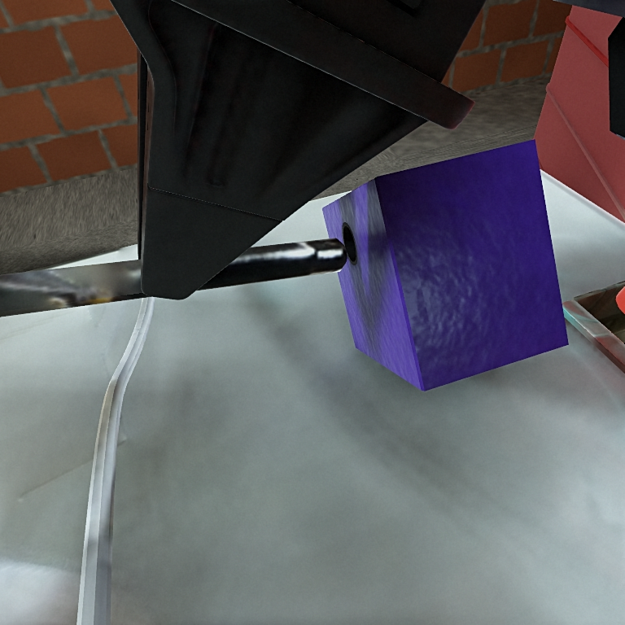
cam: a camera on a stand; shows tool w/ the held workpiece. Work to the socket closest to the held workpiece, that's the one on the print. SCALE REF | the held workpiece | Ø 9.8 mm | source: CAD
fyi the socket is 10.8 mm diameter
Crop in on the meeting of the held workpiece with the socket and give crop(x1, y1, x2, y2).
crop(230, 190, 400, 360)
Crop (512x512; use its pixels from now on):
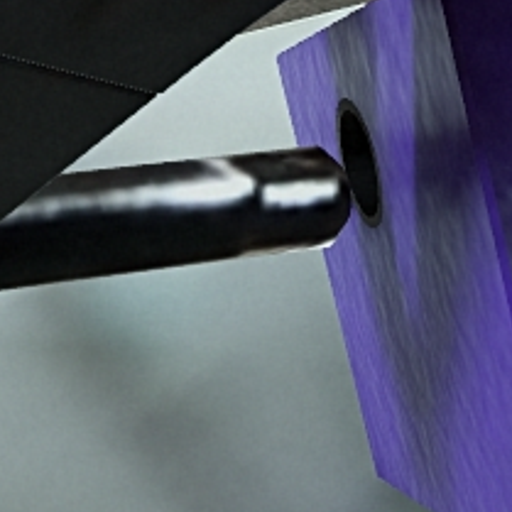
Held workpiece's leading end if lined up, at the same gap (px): [330, 171]
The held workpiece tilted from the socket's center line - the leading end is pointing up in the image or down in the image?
Down
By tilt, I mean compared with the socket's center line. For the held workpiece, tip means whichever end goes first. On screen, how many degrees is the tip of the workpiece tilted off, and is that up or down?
7°, down
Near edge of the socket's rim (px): [373, 159]
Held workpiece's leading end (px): [339, 194]
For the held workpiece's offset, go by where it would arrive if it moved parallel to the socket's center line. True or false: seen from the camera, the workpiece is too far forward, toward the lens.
True
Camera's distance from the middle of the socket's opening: 13.5 cm
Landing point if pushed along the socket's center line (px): [368, 186]
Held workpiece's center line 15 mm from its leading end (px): [193, 212]
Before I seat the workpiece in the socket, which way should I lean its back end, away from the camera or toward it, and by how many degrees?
Away from the camera, by 7 degrees.
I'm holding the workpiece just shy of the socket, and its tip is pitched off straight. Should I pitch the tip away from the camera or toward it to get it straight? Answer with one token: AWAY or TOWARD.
TOWARD
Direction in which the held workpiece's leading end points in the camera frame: [0.94, -0.15, 0.29]
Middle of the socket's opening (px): [358, 163]
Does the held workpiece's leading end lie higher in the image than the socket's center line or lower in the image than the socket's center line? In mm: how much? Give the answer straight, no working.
2 mm lower
